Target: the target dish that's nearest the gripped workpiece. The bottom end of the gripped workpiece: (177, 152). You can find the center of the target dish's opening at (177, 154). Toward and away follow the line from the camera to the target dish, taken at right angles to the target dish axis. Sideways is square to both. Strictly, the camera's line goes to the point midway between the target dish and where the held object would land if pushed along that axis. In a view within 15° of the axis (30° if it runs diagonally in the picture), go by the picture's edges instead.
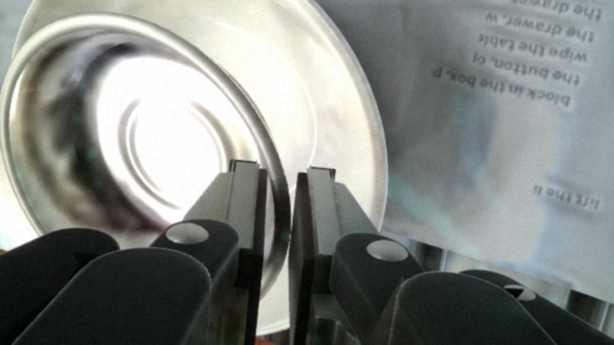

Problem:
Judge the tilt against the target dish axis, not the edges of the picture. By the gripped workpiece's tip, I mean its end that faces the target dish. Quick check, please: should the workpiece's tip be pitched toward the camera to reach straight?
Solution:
No
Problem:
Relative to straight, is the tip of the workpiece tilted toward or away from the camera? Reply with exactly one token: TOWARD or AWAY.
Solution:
TOWARD
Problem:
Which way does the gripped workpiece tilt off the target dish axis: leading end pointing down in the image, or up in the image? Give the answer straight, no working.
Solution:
up
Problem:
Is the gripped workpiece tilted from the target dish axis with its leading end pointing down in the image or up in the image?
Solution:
up
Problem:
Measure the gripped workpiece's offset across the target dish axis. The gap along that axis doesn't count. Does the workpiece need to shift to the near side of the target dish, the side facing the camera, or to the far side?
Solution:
far
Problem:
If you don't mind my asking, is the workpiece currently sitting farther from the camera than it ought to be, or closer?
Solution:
closer
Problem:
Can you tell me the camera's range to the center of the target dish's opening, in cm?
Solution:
16.7 cm
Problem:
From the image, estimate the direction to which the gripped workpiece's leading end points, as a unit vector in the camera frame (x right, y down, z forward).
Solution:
[0.40, -0.41, 0.82]
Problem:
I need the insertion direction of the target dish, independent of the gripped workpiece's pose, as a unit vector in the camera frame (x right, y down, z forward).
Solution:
[0.40, -0.34, 0.85]
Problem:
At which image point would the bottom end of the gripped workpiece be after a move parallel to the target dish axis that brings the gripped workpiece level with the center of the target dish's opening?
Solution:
(213, 132)
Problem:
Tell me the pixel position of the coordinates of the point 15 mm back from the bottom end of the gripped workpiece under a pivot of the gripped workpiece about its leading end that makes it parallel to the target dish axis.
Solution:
(132, 177)
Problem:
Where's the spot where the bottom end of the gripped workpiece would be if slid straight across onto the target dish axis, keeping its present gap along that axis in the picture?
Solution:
(139, 175)
